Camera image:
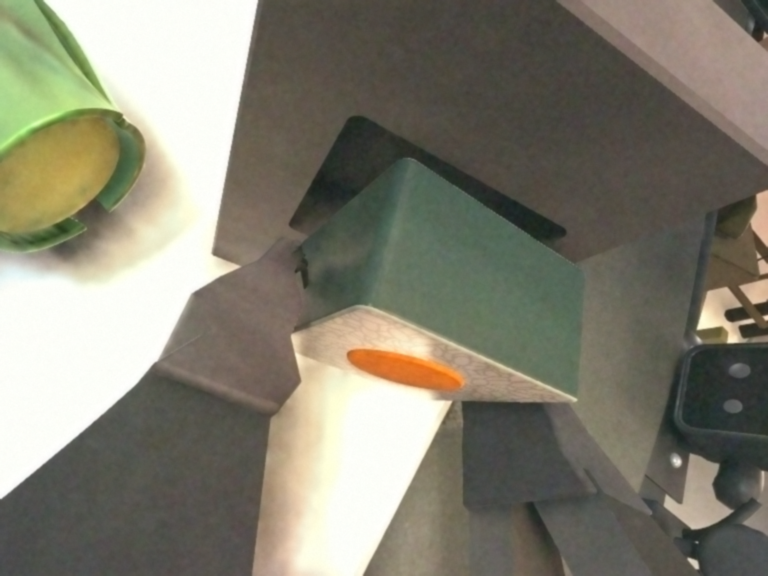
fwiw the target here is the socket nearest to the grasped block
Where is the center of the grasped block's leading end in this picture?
[432, 251]
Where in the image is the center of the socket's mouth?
[410, 229]
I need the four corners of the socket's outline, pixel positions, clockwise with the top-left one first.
[352, 110], [573, 232], [440, 293], [286, 226]
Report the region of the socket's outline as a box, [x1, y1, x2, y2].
[286, 110, 573, 293]
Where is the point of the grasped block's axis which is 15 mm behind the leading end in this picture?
[413, 331]
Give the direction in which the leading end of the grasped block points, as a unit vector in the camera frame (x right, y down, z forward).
[0.24, -0.89, 0.38]
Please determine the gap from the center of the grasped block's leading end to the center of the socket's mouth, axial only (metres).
0.0037
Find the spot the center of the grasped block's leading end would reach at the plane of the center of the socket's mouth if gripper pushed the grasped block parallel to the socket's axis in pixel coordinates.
[436, 234]
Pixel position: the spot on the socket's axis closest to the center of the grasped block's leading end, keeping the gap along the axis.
[405, 246]
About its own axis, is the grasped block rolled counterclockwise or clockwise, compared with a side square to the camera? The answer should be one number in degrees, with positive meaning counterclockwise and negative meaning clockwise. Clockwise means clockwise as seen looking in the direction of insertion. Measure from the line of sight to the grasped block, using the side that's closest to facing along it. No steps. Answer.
-32.1
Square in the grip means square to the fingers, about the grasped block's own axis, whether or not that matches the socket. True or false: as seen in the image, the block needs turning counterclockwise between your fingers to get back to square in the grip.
False
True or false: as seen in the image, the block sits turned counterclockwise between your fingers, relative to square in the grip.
True
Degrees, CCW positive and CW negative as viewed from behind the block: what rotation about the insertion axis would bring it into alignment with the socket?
6.5°
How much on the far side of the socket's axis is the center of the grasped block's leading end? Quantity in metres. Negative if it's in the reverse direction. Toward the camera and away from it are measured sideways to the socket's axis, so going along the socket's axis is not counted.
-0.0004
